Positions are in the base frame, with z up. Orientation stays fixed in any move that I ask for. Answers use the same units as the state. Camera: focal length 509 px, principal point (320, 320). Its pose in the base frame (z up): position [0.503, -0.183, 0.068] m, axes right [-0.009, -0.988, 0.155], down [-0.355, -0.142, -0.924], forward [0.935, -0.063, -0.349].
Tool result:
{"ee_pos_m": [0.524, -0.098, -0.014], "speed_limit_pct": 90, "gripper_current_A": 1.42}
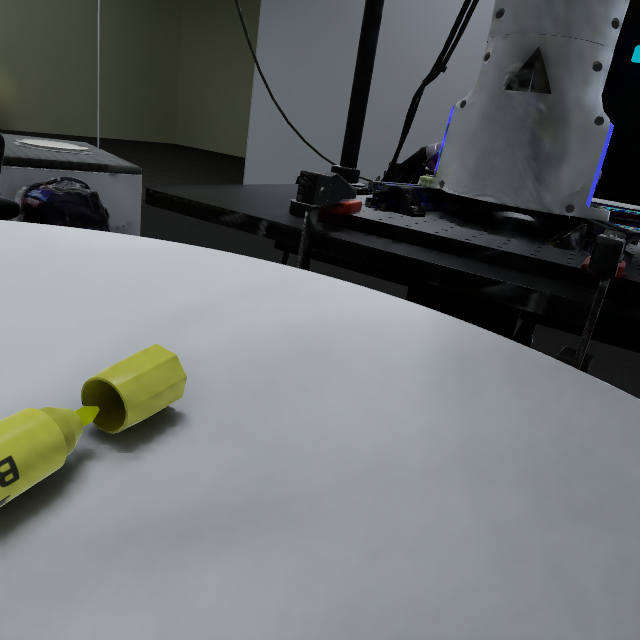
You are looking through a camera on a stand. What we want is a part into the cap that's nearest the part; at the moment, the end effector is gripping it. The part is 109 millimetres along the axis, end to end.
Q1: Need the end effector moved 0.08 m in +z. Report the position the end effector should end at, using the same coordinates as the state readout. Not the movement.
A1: [0.524, -0.098, 0.066]
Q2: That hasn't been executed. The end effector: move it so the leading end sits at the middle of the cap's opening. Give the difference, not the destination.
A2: [0.002, -0.002, 0.000]
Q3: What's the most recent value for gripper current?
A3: 1.42 A
